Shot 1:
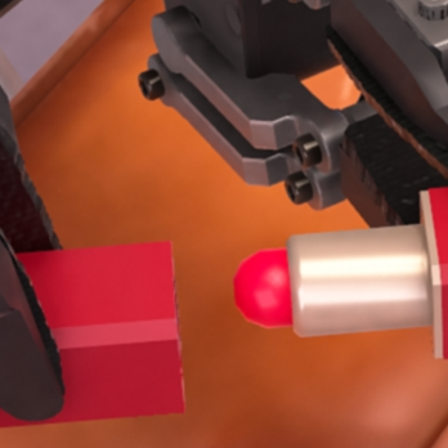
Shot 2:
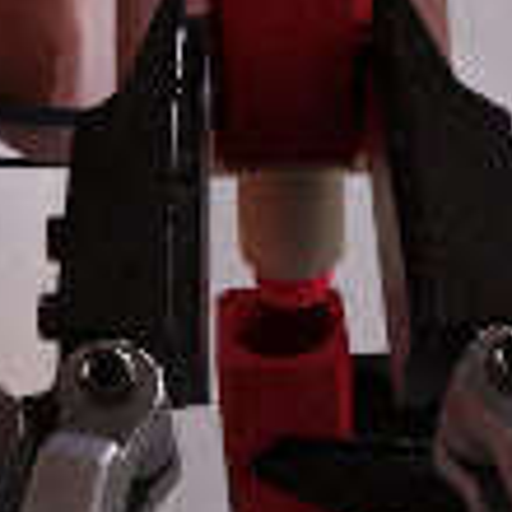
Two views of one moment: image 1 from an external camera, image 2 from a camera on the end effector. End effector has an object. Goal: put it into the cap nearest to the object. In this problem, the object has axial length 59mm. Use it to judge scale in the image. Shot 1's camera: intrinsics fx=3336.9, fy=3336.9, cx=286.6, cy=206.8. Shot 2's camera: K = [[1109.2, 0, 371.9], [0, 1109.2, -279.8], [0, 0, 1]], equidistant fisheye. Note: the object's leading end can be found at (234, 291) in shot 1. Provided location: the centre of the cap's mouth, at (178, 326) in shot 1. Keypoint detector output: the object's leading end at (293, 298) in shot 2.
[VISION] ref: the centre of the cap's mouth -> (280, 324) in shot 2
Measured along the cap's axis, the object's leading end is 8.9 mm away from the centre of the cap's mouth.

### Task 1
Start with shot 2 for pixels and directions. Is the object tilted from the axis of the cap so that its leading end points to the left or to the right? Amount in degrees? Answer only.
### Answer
0 degrees
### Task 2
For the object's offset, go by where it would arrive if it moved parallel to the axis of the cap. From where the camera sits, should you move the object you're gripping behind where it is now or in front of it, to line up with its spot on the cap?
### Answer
Behind
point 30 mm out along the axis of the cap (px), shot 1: (375, 310)
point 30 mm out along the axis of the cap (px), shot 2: (274, 168)
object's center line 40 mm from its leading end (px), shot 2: (288, 67)
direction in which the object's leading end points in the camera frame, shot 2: [-0.01, 0.99, 0.14]
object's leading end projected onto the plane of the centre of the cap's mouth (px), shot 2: (295, 341)
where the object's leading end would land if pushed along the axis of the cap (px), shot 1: (175, 296)
